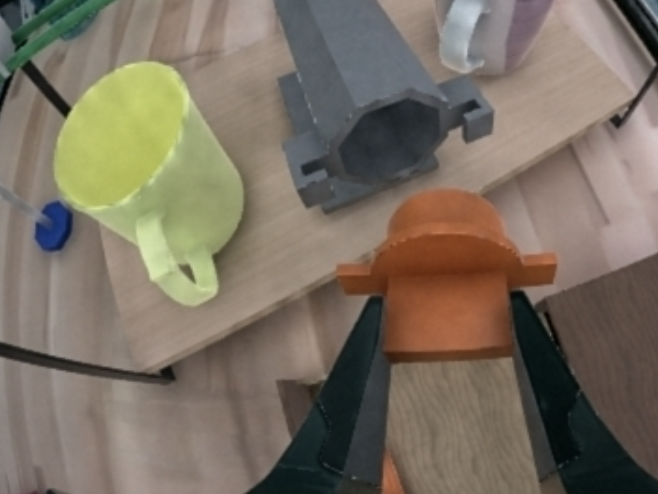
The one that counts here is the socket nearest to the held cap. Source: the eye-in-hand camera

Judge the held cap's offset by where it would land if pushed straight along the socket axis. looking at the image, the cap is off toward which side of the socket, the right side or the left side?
the right side
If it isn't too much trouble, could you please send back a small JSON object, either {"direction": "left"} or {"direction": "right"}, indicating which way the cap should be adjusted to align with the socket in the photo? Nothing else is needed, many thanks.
{"direction": "left"}
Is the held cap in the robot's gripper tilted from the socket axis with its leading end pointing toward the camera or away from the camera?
Away
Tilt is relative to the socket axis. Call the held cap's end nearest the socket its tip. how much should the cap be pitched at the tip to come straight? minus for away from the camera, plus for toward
+20°
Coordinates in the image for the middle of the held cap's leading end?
[445, 226]
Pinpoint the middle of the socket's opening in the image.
[391, 142]
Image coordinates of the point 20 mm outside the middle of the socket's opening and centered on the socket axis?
[413, 182]
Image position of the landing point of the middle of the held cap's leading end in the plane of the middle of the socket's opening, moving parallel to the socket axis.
[397, 140]
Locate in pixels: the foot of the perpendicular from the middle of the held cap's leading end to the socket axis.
[439, 229]
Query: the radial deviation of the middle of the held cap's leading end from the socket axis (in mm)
2.3
